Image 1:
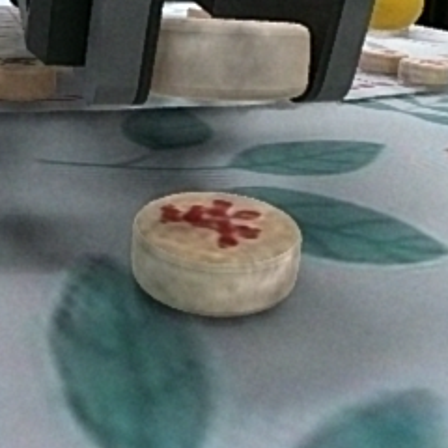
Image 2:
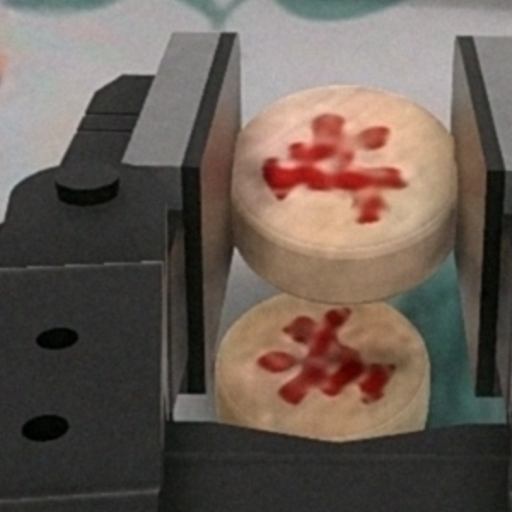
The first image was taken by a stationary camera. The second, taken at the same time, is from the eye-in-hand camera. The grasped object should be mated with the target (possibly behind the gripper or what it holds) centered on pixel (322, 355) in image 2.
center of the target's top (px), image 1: (218, 221)
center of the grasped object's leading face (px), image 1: (215, 90)
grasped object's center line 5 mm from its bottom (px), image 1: (217, 54)
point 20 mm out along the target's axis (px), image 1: (230, 90)
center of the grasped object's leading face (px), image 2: (344, 222)
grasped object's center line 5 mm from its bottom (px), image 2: (345, 189)
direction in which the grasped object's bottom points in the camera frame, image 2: [-0.02, 0.75, 0.66]
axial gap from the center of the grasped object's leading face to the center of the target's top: 20.0 mm
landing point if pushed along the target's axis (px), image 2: (342, 355)
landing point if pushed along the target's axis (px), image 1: (204, 223)
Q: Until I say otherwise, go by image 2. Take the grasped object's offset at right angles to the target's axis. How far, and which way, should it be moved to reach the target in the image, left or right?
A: 2.3 mm left
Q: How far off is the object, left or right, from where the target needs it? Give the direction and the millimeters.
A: 2.3 mm right
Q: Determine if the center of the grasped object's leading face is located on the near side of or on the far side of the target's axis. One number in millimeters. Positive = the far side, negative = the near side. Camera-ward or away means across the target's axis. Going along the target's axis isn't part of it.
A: 0.1
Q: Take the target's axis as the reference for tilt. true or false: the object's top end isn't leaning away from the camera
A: true
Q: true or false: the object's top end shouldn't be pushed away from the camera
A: false
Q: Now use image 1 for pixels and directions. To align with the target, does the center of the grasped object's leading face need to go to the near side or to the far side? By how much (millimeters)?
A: 1.1 mm to the far side
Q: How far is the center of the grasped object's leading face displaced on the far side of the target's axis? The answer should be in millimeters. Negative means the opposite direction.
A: -1.1
